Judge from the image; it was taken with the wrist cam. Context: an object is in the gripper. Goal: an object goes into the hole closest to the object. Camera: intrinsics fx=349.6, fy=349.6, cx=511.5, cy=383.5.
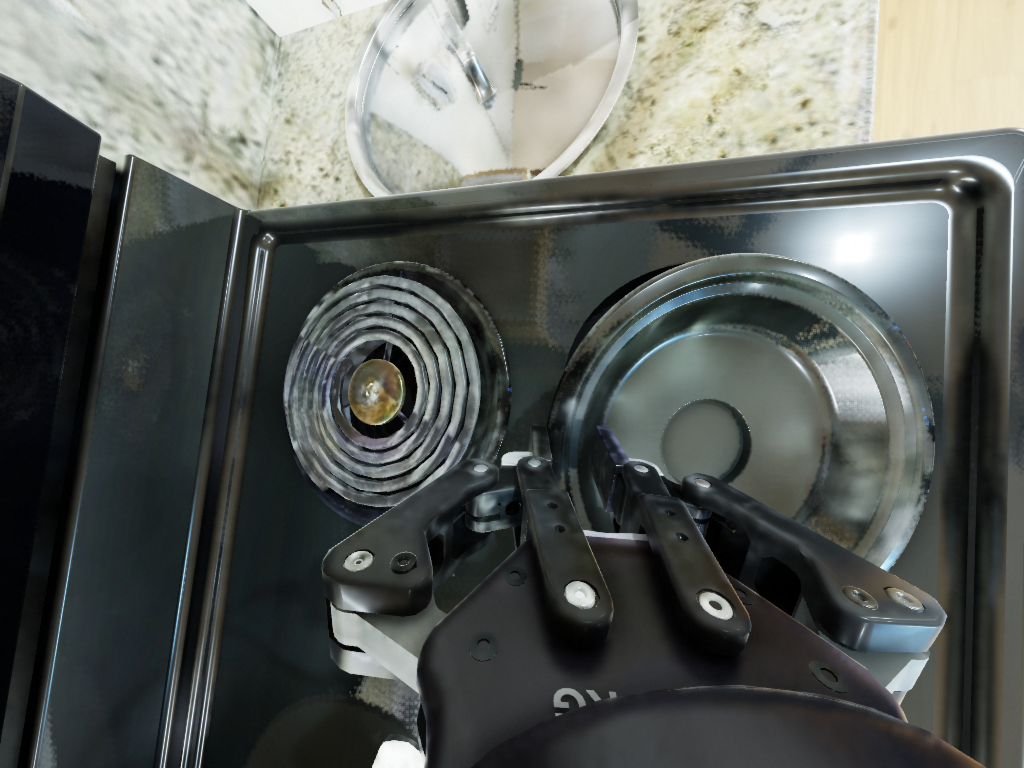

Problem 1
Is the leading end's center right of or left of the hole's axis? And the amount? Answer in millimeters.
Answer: 2.1 mm left

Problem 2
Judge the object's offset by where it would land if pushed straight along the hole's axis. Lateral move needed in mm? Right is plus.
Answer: 2.1 mm

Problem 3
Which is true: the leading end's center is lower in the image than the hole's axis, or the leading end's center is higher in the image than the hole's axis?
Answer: lower

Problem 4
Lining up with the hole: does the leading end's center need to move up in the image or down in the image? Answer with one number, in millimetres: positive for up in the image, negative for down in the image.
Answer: 32.1

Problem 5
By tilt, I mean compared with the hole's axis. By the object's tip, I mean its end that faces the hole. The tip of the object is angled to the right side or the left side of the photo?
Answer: It is angled to the left side.

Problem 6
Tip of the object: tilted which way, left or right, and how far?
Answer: 20° to the left

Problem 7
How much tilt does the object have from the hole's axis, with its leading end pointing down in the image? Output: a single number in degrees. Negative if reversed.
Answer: -11

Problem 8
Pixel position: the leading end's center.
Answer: [701, 443]

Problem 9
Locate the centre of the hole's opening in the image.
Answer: [693, 389]

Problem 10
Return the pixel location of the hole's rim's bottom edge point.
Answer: [699, 525]

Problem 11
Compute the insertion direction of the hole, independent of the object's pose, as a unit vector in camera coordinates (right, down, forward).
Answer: [0.32, 0.08, 0.94]

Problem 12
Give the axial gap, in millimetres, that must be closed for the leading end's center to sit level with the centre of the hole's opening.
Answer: Can't tell exactly from nearly end-on: about 27 to 53 mm. A look from the side would help.

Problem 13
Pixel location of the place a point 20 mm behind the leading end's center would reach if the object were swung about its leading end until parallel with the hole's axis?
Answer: [708, 446]

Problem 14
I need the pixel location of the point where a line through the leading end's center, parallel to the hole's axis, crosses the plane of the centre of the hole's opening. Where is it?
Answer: [692, 439]
